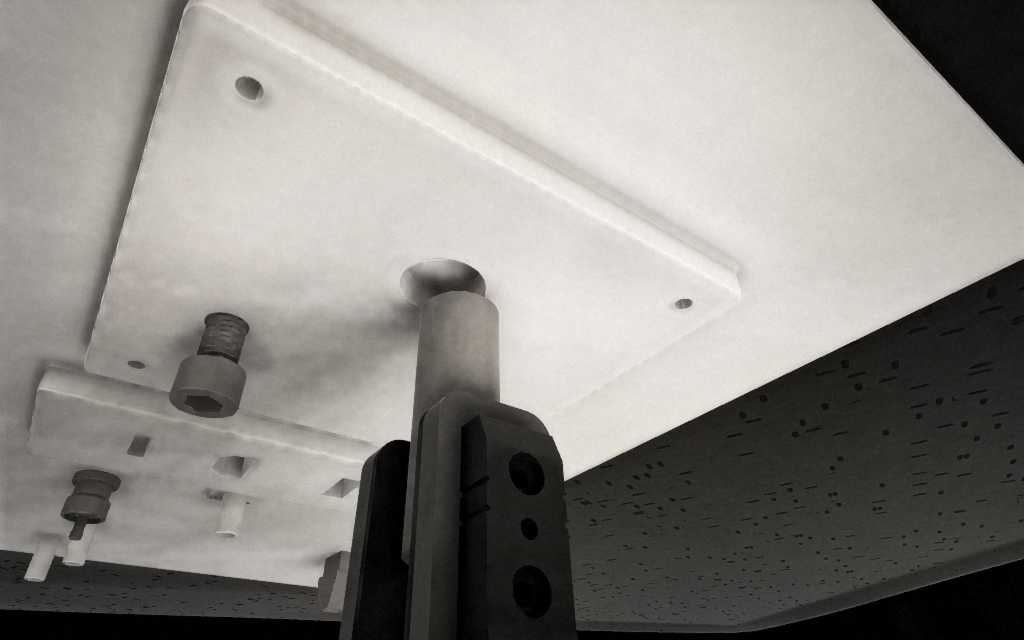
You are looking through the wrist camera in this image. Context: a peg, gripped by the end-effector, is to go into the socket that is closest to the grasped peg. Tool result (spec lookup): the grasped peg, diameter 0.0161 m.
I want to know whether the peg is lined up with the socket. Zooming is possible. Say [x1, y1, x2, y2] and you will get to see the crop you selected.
[310, 220, 540, 450]
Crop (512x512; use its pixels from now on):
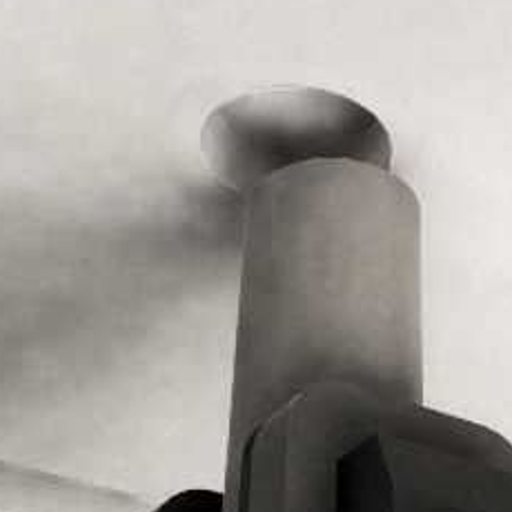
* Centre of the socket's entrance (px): (295, 150)
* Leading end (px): (333, 208)
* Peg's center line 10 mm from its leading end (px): (330, 299)
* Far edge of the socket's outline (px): (293, 205)
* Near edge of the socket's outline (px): (297, 87)
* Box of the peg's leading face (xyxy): [246, 154, 419, 256]
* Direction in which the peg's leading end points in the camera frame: [-0.02, -0.81, 0.58]
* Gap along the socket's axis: 2.8 mm
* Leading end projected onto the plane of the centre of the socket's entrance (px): (334, 184)
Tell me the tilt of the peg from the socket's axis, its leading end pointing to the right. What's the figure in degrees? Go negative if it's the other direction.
0
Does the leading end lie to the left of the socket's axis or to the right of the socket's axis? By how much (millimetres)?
3.8 mm right
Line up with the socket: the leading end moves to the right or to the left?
Left
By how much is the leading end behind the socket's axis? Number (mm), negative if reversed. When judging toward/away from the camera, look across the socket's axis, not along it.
+4.9
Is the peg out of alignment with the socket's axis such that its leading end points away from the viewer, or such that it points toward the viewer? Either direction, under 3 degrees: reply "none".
none
